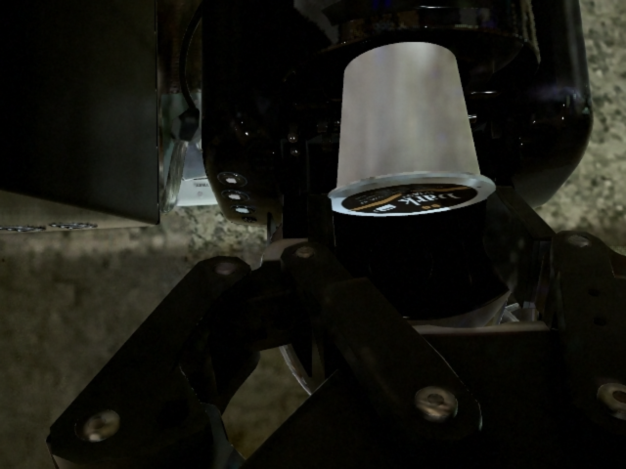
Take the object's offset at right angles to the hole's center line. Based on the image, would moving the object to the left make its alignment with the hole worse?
Yes
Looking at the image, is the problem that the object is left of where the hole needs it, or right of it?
It's left of it.
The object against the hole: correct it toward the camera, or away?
away
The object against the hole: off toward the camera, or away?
toward the camera
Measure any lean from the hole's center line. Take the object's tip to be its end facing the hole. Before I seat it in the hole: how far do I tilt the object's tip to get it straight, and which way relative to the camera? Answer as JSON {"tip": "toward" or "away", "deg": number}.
{"tip": "toward", "deg": 5}
